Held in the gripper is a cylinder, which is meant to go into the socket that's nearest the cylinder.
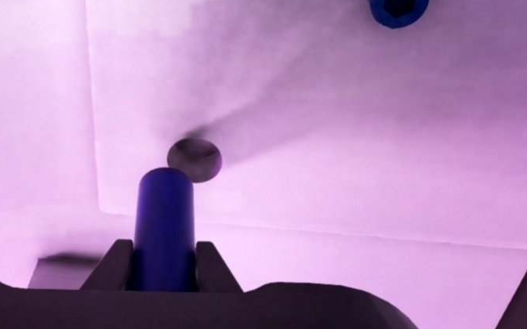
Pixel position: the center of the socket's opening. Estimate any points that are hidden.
(194, 161)
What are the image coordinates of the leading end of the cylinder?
(166, 188)
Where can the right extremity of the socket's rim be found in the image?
(222, 165)
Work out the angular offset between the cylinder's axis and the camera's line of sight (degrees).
38°
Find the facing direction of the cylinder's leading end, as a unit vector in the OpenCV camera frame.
[0.01, -0.62, 0.79]
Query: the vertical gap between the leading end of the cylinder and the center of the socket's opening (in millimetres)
11.8 mm
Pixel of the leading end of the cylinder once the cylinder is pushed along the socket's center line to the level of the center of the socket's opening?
(170, 164)
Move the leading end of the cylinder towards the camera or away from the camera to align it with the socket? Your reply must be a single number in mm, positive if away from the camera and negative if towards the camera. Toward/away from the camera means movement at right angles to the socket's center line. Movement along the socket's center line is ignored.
-2.9
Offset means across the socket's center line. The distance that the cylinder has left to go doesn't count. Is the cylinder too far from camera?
Yes
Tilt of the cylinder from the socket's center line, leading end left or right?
left
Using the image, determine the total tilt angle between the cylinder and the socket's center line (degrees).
5°
